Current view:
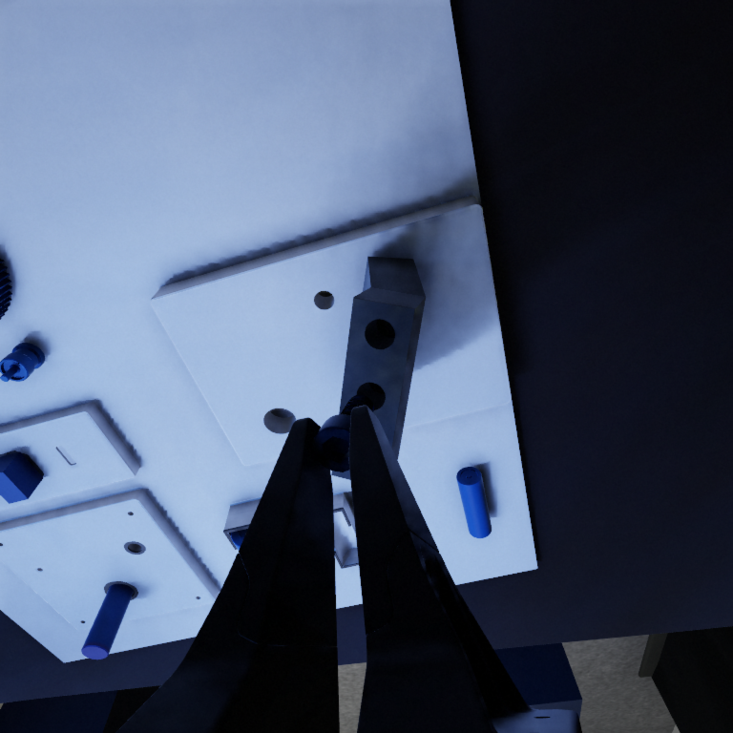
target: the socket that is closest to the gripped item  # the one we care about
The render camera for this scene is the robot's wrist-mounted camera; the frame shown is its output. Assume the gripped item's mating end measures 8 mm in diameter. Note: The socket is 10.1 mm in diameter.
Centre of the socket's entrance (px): [370, 396]
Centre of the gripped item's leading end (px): [361, 406]
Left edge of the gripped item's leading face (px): [347, 405]
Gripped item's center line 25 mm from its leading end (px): [339, 443]
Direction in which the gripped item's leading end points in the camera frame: [0.20, -0.30, 0.93]
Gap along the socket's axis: 19 mm
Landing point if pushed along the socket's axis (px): [375, 386]
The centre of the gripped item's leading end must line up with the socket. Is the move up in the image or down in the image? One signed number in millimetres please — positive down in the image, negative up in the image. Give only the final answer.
4
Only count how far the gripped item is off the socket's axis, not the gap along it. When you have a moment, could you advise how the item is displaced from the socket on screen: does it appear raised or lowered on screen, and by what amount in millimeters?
Raised, 4 mm
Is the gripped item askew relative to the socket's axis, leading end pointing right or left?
Left
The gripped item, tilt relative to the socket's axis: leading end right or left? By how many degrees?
Left, 2.5°
